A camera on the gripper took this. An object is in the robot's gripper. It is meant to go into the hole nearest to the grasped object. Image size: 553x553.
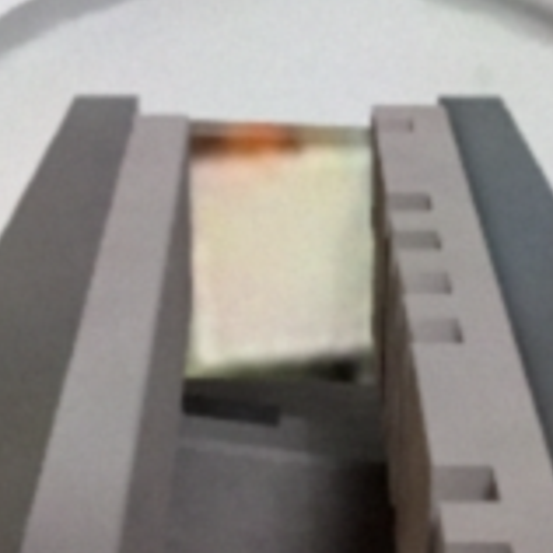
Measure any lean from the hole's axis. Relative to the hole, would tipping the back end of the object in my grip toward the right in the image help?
Yes
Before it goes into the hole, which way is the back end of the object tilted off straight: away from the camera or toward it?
The back end is tilted 9° toward the camera.
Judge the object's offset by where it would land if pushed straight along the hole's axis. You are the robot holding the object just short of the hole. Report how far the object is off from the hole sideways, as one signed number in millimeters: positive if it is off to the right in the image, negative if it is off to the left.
+6 mm
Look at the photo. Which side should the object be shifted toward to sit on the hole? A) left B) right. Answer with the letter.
A
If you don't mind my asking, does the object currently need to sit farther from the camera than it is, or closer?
farther
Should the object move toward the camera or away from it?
away
